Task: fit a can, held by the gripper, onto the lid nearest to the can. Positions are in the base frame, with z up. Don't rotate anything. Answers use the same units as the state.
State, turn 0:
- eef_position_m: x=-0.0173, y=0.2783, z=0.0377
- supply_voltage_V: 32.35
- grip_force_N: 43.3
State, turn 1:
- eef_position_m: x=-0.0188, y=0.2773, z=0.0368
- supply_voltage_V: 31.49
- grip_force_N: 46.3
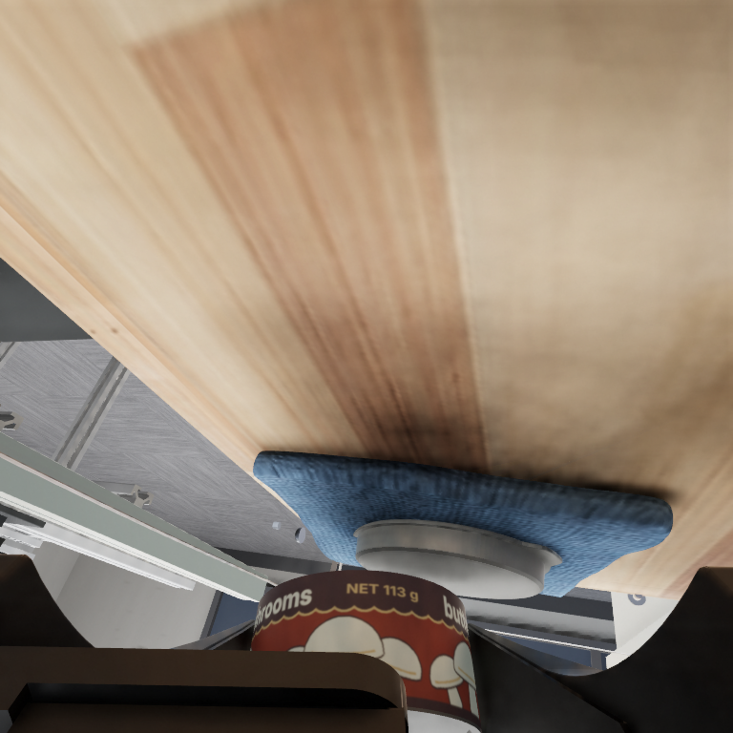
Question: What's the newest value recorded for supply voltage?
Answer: 31.49 V
